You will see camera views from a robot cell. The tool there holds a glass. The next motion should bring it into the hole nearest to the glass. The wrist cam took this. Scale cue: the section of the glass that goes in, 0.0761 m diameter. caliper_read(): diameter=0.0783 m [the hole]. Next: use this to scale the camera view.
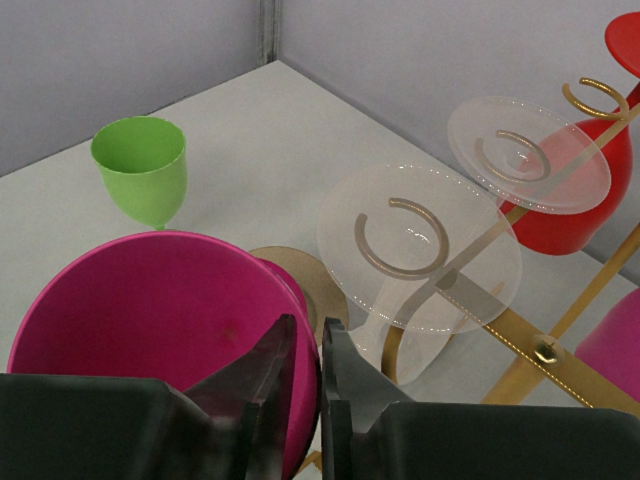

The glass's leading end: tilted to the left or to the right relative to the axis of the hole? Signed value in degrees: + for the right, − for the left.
-1
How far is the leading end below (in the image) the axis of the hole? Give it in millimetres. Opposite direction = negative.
-13
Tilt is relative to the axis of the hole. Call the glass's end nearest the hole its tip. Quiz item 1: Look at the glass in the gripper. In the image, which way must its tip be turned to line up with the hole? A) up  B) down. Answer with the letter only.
B
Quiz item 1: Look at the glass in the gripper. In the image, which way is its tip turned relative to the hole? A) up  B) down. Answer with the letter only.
A
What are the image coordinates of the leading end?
(246, 318)
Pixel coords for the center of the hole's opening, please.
(275, 319)
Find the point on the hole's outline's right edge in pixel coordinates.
(317, 319)
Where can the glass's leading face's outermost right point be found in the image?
(307, 318)
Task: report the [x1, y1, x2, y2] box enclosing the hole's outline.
[233, 277, 317, 362]
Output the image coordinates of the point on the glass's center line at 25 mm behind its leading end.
(240, 323)
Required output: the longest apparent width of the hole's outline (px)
85
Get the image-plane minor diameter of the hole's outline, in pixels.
84
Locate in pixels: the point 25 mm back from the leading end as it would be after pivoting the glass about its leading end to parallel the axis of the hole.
(239, 321)
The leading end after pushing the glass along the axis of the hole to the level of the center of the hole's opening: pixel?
(269, 305)
